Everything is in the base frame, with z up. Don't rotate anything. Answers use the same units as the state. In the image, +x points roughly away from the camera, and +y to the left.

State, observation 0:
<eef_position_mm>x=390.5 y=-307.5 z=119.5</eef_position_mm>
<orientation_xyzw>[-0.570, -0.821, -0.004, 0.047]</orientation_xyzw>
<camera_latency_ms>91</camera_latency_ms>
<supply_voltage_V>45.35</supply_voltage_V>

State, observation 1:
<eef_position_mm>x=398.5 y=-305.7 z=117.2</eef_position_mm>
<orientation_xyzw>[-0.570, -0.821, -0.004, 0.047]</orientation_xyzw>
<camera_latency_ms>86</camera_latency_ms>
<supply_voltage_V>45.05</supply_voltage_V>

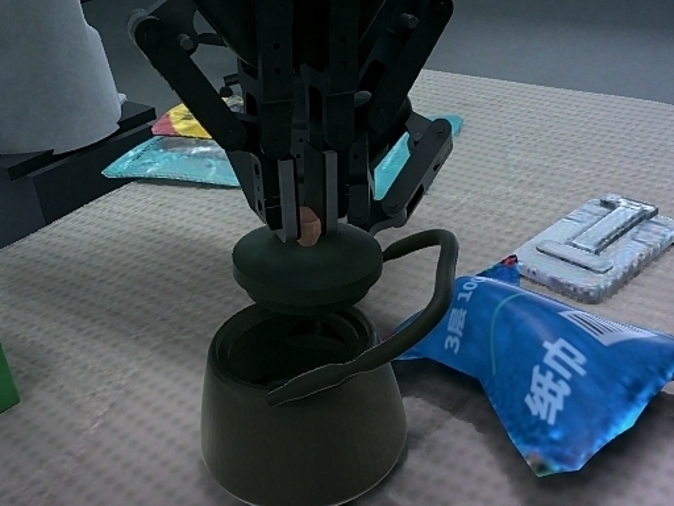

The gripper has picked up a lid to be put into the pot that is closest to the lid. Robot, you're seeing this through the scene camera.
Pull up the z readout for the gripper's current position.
117.2 mm
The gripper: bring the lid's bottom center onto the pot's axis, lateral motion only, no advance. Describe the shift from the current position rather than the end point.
x=-8.9 y=9.2 z=0.0
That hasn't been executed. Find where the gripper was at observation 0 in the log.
x=390.5 y=-307.5 z=119.5
